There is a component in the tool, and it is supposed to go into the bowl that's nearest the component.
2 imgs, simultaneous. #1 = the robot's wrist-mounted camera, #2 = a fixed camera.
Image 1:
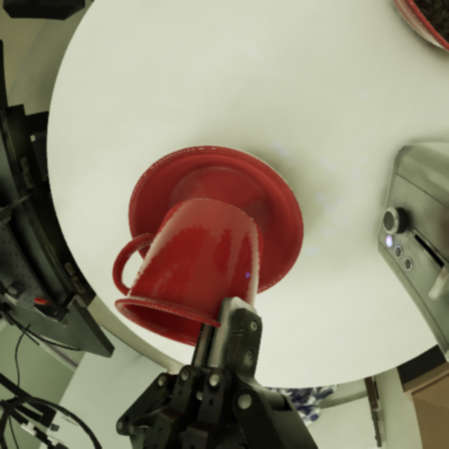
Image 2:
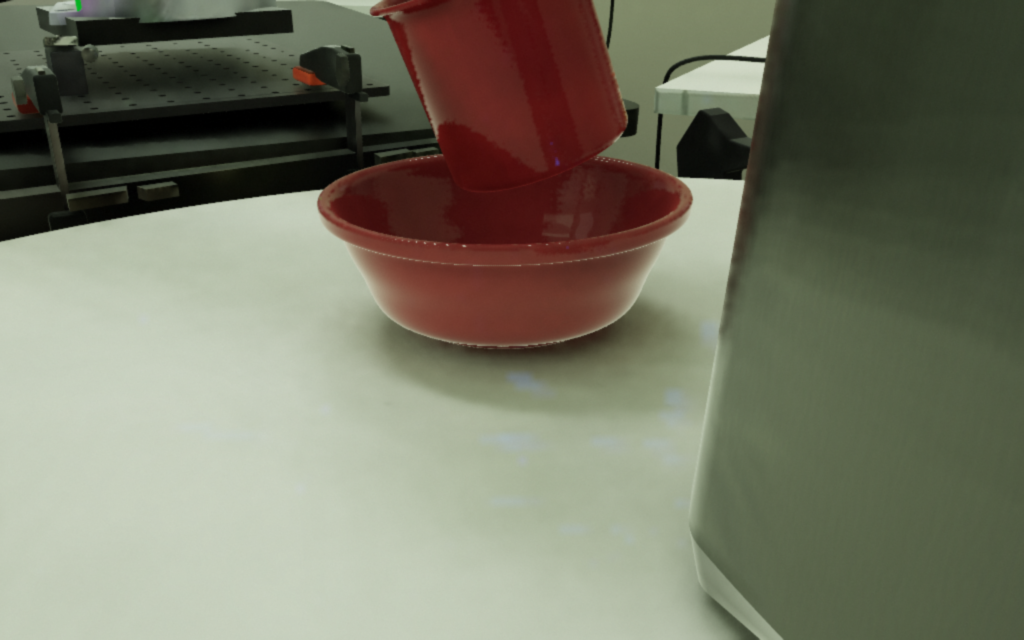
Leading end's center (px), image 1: (213, 233)
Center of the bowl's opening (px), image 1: (210, 238)
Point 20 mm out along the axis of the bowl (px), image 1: (206, 252)
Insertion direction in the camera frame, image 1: [0.14, -0.50, 0.86]
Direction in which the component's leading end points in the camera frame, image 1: [0.21, -0.75, 0.63]
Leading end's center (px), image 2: (541, 153)
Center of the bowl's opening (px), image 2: (504, 189)
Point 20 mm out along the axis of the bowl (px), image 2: (504, 144)
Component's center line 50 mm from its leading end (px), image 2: (502, 43)
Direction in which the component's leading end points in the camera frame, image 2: [0.34, 0.84, 0.42]
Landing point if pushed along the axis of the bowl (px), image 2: (541, 188)
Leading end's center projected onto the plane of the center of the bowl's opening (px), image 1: (216, 224)
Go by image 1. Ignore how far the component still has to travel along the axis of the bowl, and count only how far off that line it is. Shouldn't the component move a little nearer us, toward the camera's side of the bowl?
No
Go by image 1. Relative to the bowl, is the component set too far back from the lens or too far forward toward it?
Too far forward toward the lens, 16.4 mm.
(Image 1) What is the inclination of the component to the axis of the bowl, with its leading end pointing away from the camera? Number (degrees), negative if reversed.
-20
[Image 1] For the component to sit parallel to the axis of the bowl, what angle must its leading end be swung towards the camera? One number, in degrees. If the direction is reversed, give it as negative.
-20
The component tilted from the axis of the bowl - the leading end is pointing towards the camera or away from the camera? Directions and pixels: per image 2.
Away
